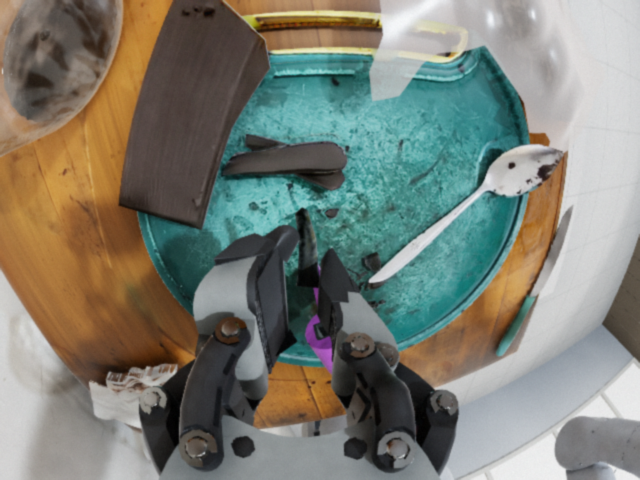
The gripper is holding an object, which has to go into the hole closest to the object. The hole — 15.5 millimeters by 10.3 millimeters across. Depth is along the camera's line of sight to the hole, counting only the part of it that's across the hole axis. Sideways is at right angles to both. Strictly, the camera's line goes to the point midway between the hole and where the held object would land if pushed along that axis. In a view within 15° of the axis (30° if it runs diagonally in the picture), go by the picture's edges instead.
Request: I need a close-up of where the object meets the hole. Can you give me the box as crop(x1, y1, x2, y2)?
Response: crop(200, 200, 360, 360)
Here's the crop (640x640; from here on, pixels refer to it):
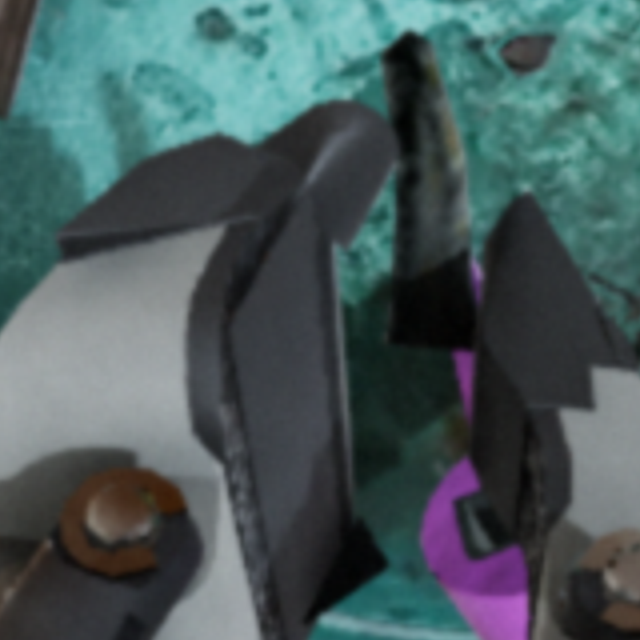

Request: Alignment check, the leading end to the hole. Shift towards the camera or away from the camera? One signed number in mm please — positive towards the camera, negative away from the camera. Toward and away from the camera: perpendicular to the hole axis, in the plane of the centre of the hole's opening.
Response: +0.4

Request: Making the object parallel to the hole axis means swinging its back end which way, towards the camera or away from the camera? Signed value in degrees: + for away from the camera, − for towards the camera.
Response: +11

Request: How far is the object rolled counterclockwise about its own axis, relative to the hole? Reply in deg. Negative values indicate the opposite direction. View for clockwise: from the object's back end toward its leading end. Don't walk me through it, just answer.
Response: -16

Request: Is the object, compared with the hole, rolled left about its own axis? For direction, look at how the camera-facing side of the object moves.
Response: Yes

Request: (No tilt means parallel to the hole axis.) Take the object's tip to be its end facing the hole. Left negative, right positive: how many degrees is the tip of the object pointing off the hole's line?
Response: -18°

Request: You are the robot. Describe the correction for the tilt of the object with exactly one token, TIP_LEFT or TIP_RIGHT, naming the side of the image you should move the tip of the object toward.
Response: TIP_RIGHT
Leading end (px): (432, 339)
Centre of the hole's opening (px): (524, 504)
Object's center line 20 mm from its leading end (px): (423, 200)
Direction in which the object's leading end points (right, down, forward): [0.02, 0.82, 0.57]
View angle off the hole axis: 45°
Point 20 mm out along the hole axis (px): (465, 403)
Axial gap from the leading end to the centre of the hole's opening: 30.4 mm
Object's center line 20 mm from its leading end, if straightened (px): (357, 205)
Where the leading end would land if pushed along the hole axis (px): (525, 502)
